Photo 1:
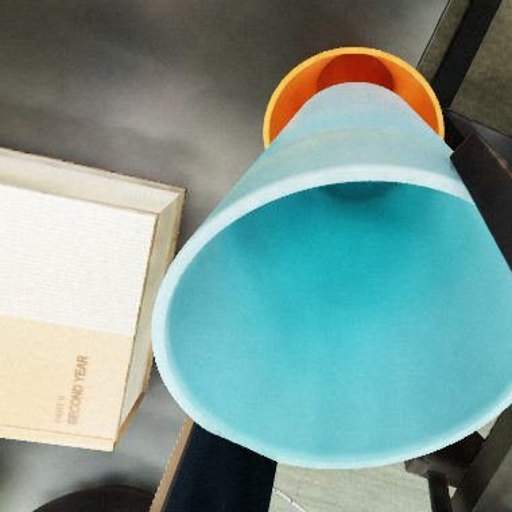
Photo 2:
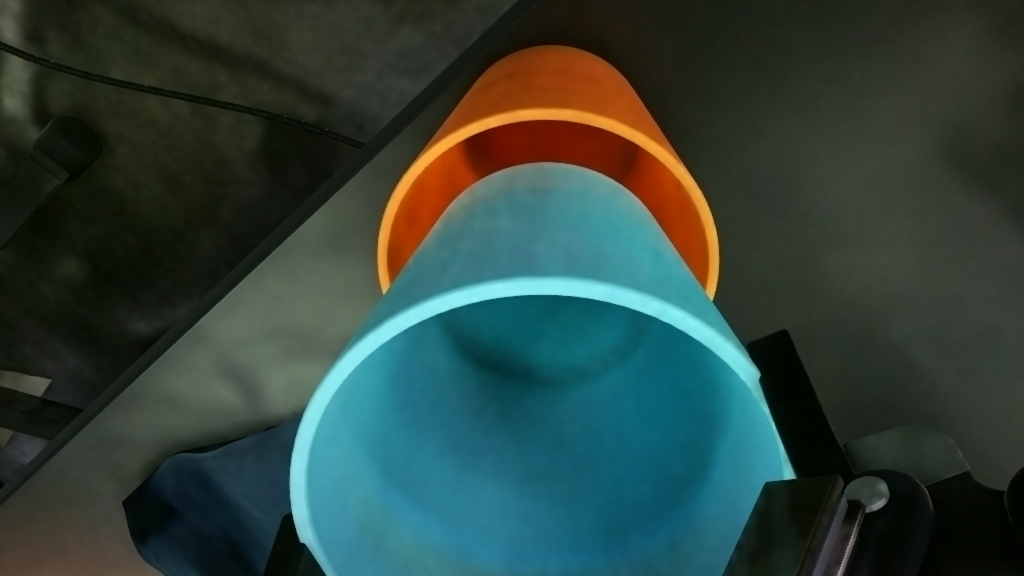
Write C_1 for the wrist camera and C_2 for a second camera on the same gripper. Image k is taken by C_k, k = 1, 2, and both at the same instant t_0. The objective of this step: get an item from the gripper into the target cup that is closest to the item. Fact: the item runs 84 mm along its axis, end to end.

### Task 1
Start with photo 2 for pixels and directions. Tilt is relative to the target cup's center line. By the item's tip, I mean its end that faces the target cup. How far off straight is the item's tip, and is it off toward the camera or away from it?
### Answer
4.5°, away from the camera
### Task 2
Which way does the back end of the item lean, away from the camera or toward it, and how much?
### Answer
Toward the camera, 4.5 degrees.
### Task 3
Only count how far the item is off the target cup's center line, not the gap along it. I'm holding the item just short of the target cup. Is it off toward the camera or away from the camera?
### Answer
It's off toward the camera.
